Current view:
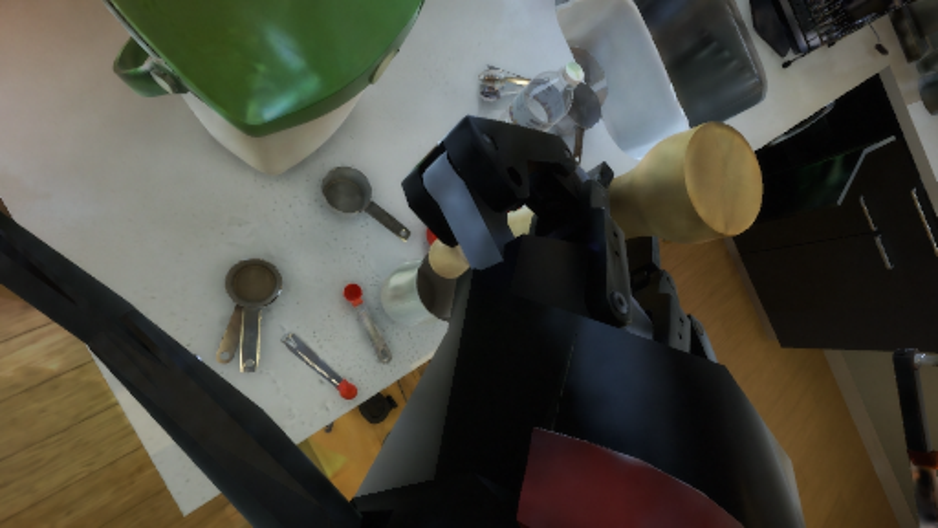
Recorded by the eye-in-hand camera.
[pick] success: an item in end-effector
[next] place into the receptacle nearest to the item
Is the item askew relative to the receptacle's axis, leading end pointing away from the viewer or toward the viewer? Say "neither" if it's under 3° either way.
away

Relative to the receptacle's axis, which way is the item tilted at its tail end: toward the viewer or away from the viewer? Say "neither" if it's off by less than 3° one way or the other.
toward

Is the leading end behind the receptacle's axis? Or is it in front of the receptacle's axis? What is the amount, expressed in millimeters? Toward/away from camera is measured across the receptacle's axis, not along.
in front, 0.1 mm
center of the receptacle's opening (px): (453, 283)
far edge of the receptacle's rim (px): (484, 271)
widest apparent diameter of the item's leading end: 42 px
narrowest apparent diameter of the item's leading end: 39 px
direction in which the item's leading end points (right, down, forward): [-0.37, 0.08, 0.93]
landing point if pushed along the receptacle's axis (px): (444, 258)
